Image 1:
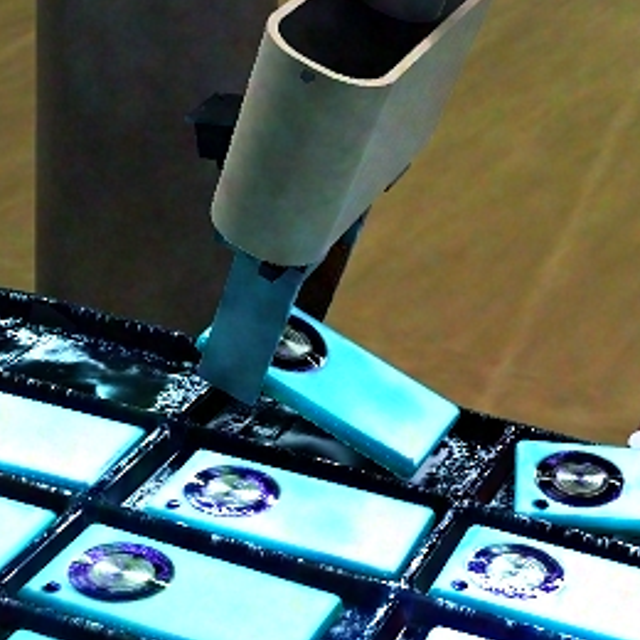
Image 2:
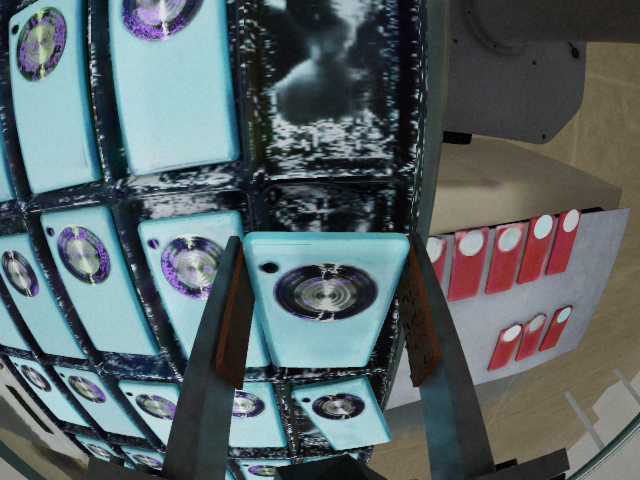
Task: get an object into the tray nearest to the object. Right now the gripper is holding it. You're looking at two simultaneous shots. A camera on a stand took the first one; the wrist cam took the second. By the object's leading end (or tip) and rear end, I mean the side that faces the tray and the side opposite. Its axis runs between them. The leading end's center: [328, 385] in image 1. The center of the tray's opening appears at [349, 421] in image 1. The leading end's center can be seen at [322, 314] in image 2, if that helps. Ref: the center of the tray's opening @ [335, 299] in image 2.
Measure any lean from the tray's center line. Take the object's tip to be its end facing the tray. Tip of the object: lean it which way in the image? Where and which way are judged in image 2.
Left
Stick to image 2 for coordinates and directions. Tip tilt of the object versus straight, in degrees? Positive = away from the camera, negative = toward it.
-18°
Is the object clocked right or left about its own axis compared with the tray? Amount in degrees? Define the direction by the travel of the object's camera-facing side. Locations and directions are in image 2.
1 degree right
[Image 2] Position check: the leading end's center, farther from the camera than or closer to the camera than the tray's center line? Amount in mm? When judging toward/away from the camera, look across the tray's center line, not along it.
8.7 mm closer
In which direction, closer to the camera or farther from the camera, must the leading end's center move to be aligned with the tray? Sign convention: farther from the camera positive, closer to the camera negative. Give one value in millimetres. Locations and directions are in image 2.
+8.7
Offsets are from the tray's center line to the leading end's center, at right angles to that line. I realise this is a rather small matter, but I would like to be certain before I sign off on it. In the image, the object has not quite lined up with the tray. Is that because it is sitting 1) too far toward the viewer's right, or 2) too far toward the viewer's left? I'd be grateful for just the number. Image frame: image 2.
2
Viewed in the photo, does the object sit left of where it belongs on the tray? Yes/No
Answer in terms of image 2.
Yes
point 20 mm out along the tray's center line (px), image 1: [353, 381]
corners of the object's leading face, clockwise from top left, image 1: [191, 348], [254, 292], [458, 419], [408, 483]
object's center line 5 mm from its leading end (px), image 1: [332, 376]
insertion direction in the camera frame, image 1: [-0.14, 0.87, 0.47]
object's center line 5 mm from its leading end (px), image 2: [322, 323]
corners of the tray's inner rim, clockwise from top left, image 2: [256, 185], [410, 180], [385, 368], [281, 378]
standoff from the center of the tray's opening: 20.1 mm
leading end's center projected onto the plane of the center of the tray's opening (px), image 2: [319, 288]
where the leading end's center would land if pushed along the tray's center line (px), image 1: [325, 425]
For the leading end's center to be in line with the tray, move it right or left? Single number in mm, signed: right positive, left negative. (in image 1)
+10.2
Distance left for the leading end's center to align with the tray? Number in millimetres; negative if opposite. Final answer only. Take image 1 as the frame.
-10.2
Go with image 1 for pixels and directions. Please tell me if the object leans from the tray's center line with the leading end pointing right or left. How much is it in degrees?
16 degrees left
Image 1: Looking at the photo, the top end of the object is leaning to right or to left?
right
